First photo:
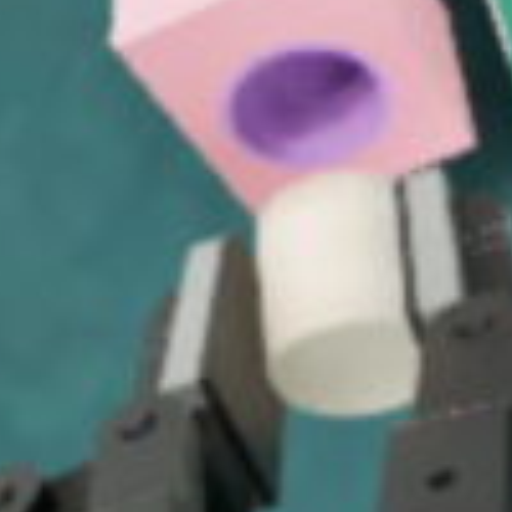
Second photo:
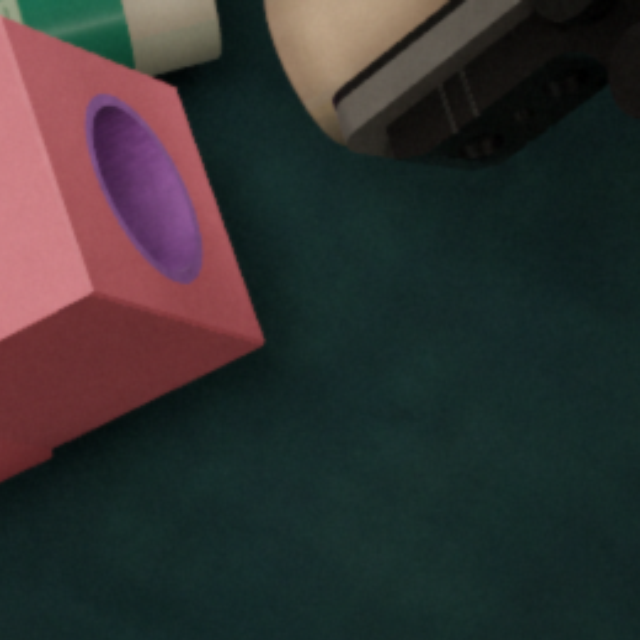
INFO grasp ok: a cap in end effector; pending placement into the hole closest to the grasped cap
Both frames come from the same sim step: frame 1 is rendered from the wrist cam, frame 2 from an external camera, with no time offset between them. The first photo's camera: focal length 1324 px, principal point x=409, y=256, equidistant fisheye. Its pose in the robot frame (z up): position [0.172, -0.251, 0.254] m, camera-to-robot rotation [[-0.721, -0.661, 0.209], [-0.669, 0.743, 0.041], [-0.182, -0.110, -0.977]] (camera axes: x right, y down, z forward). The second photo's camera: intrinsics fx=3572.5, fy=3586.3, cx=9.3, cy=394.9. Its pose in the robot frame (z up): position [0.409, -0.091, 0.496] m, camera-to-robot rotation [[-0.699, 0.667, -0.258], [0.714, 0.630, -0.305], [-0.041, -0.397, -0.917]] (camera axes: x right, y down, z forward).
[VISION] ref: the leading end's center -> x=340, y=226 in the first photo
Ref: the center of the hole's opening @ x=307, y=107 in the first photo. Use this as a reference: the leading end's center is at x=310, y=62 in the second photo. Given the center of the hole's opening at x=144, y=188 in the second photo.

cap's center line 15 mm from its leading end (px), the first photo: x=350, y=307
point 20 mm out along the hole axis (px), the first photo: x=316, y=194
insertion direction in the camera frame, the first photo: [-0.13, -0.76, 0.64]
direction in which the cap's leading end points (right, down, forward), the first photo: [-0.13, -0.78, 0.61]
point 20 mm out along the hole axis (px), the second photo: x=264, y=126
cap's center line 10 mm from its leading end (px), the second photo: x=374, y=31
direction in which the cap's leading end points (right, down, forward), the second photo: [-0.83, 0.39, 0.40]
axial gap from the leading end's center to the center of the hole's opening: 30.4 mm
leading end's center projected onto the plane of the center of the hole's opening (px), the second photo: x=128, y=158
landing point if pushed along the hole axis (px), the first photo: x=323, y=89

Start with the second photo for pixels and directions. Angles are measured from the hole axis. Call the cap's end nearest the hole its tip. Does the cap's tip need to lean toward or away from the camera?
It needs to lean away from the camera.

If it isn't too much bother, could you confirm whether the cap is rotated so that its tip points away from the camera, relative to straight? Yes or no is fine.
No

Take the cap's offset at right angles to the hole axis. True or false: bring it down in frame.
True
